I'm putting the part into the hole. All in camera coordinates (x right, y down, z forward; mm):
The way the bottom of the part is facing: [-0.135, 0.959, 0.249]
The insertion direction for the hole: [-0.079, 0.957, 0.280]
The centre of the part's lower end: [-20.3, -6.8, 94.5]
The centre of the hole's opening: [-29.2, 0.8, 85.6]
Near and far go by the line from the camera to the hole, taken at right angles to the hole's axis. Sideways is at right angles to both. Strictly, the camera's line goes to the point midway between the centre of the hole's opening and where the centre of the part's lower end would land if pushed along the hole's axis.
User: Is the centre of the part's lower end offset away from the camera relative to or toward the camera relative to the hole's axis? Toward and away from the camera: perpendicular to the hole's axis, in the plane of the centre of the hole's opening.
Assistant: Away
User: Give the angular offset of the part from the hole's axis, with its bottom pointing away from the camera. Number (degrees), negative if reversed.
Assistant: -0.9
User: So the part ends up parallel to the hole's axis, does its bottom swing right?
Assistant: Yes
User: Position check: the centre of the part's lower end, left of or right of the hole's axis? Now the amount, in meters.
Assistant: Right, 0.0109 m
